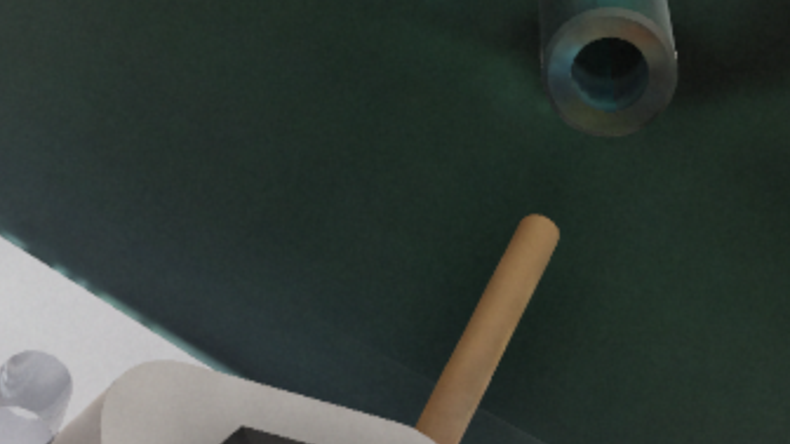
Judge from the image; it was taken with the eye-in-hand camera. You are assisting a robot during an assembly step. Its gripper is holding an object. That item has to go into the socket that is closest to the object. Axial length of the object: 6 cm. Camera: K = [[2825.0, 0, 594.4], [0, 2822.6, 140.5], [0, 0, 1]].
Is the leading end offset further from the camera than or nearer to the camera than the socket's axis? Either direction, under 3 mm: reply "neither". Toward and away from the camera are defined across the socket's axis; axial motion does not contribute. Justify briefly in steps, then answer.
Leading end at (540, 229), socket at (609, 74)
Gap along the axis ≈ 1.6 mm
Pushed straight in, it lands at (539, 220)
Its miss has a component of 141.1 px further from the camera
Scale that way ≈ 16.03 px/mm
Offset = 141.1 / 16.03 = 8.8 mm
=> further

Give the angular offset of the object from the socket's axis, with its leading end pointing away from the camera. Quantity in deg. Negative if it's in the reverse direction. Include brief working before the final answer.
Leading end at (540, 229)
10 mm back along its center line: (488, 331)
If it were straight, that would be at (541, 296)
The difference has a component of 37.5 px further from the camera
At about 16.56 px/mm, that's 37.5 / 16.56 = 2.3 mm
Its tail end leans asin(2.3 / 10) = 13° that way, so its leading end points nearer to the camera
=> -13

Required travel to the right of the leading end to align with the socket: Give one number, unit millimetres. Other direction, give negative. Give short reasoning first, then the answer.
Leading end at (540, 229), socket at (609, 74)
Gap along the axis ≈ 1.6 mm
Pushed straight in, it lands at (539, 220)
Its miss has a component of 77.9 px to the left
Scale that way ≈ 17.06 px/mm
Offset = 77.9 / 17.06 = 4.6 mm
=> 4.6

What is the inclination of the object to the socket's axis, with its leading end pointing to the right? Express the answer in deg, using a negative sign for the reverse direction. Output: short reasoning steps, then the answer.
Leading end at (540, 229)
10 mm back along its center line: (488, 331)
If it were straight, that would be at (541, 296)
The difference has a component of 55.3 px to the left
At about 18.01 px/mm, that's 55.3 / 18.01 = 3.1 mm
Its tail end leans asin(3.1 / 10) = 18° that way, so its leading end points to the right
=> 18
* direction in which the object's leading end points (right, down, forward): [0.27, -0.54, 0.79]
